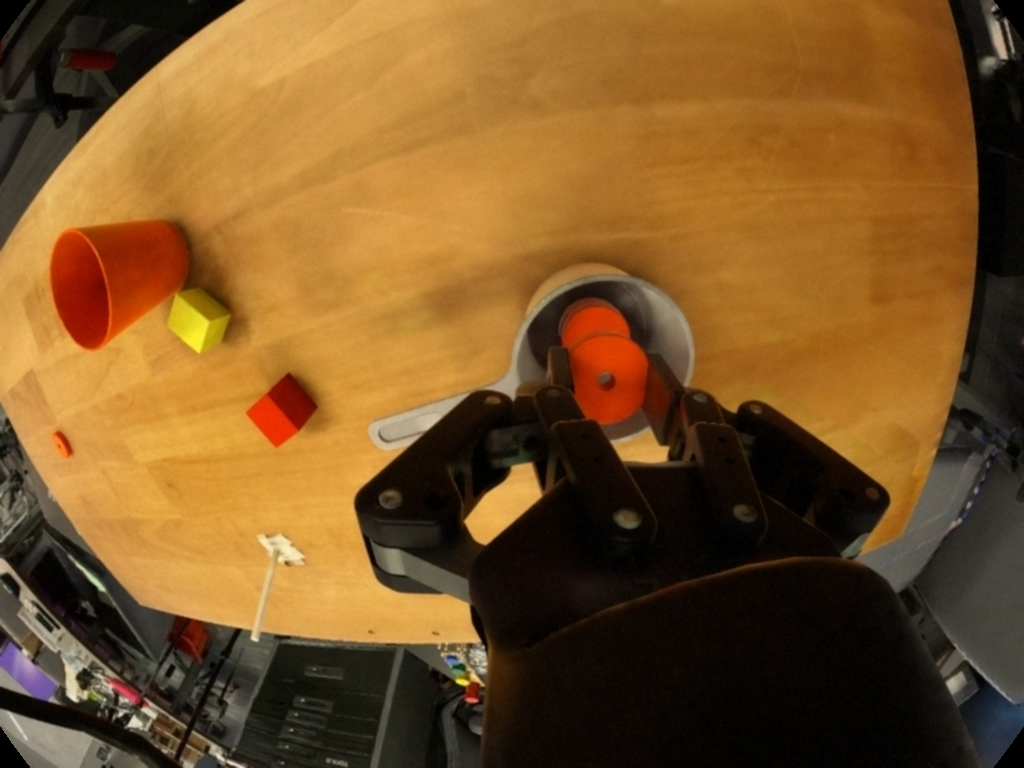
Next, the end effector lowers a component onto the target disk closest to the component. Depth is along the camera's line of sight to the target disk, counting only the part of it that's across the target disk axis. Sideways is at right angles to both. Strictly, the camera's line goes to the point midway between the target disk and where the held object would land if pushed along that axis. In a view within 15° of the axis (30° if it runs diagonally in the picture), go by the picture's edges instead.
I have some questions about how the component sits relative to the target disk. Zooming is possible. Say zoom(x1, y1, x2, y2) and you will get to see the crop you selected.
zoom(490, 250, 690, 450)
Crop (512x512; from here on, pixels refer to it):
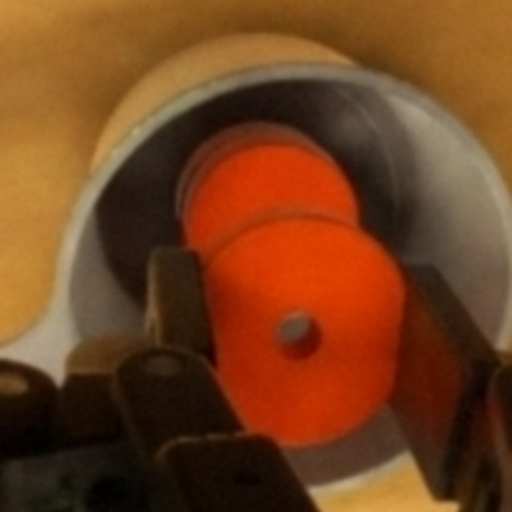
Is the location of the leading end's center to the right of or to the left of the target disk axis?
left
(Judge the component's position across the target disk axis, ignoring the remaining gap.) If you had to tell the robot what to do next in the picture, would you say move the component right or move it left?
I'd say move it right.
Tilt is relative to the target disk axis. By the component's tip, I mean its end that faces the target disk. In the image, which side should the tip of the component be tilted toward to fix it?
Right
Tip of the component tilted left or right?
Left
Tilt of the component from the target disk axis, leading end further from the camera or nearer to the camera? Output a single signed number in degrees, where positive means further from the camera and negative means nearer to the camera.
10
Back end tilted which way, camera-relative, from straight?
Toward the camera.
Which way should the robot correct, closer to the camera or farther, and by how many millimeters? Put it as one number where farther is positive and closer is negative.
+6.9 mm
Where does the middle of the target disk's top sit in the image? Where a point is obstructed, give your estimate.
[273, 228]
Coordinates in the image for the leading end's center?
[289, 318]
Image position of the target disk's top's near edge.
[242, 150]
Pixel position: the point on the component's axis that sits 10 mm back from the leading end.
[300, 334]
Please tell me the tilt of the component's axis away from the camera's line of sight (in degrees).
18°
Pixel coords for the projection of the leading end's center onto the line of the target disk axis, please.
[321, 345]
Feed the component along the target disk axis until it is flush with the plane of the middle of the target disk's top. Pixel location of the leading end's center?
[247, 205]
